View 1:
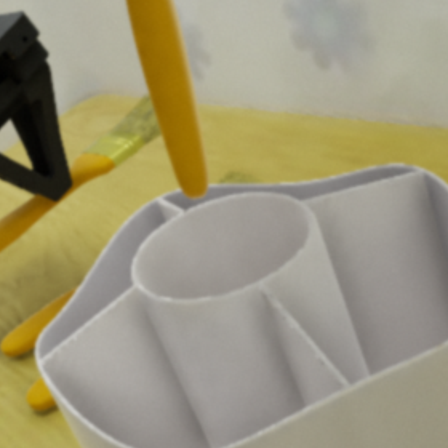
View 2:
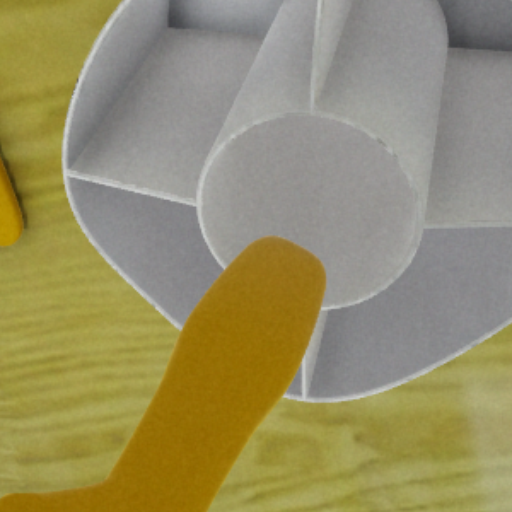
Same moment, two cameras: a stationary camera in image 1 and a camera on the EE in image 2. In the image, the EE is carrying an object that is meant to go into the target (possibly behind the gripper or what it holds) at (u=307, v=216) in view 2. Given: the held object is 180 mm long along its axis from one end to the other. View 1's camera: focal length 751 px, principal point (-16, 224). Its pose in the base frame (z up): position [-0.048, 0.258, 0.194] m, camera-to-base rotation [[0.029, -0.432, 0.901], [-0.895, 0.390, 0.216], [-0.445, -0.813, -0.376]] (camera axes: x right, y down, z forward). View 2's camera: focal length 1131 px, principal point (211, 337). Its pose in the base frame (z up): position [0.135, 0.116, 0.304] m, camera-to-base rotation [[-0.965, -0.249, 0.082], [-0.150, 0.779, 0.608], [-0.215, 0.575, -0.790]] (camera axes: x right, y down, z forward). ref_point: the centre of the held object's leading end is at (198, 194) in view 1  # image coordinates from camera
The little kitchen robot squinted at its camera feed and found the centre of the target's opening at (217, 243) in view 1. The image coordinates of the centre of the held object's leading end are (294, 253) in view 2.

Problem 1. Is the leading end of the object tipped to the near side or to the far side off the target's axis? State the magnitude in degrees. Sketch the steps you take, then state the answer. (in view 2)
Leading end at (294, 253)
50 mm back along its center line: (234, 359)
If it were straight, that would be at (251, 396)
The difference has a component of 27.6 px to the near side
At about 4.33 px/mm, that's 27.6 / 4.33 = 6.4 mm
Its tail end leans asin(6.4 / 50) = 7° that way, so its leading end points to the far side
So: 7 deg to the far side
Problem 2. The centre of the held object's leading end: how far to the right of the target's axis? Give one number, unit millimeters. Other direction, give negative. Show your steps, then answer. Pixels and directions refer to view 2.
Leading end at (294, 253), target at (307, 216)
Gap along the axis ≈ 16.4 mm
Pushed straight in, it lands at (306, 215)
Its miss has a component of 1.2 px left
Scale that way ≈ 4.42 px/mm
Offset = 1.2 / 4.42 = 0.3 mm
So: -0.3
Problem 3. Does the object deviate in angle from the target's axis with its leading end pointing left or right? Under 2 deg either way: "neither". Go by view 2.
Right
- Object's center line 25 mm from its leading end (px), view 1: (176, 108)
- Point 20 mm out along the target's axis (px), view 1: (193, 183)
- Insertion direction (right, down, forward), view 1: [0.44, 0.81, 0.38]
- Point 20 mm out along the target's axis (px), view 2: (293, 262)
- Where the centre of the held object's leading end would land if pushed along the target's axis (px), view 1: (217, 242)
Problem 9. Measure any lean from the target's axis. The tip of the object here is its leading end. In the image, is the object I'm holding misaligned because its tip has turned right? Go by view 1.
No
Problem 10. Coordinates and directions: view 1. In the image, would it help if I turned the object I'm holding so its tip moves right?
Yes
